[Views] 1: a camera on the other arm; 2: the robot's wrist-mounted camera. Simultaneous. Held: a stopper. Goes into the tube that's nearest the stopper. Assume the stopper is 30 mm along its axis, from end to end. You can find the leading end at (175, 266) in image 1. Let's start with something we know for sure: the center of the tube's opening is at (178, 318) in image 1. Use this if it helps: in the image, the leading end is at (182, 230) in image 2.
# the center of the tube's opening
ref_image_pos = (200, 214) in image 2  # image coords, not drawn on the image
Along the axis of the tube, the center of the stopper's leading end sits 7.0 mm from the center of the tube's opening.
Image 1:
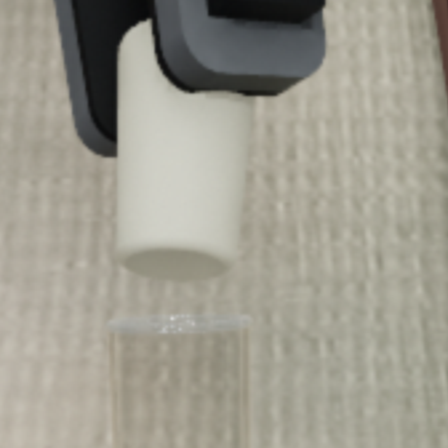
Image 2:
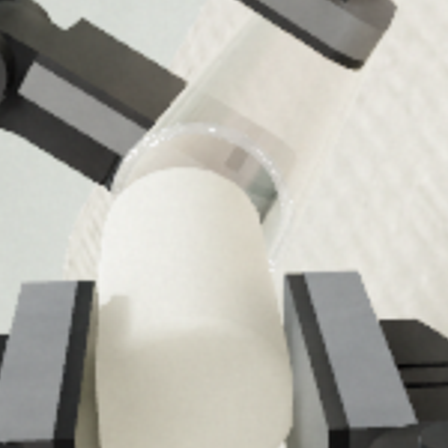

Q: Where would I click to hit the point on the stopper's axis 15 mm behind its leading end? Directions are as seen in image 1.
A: (182, 157)
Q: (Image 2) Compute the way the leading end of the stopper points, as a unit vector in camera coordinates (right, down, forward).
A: [-0.04, -0.53, 0.84]
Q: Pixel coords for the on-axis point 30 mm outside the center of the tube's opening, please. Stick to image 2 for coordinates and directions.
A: (134, 317)
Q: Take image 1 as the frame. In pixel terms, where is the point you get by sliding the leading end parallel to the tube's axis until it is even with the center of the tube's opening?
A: (176, 319)
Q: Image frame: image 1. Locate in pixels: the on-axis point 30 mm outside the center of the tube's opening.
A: (172, 82)
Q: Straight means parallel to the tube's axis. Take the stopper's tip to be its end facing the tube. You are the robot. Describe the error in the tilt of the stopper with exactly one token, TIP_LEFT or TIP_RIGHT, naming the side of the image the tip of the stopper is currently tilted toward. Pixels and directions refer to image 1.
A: TIP_LEFT
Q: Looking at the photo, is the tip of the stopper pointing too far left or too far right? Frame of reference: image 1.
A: It's pointing too far left.
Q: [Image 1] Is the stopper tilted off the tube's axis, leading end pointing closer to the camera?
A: yes
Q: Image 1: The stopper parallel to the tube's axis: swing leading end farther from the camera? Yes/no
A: yes
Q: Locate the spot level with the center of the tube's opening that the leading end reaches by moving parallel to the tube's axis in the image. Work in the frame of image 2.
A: (196, 209)
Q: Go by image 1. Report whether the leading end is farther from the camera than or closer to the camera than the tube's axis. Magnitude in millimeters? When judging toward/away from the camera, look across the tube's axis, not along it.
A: 0.7 mm closer
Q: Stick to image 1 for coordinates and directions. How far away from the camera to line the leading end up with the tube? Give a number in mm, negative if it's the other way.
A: 0.7
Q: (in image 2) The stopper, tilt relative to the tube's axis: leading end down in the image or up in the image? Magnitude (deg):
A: 13.8° up
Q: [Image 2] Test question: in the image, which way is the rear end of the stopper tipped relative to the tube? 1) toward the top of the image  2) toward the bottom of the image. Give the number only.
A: 2
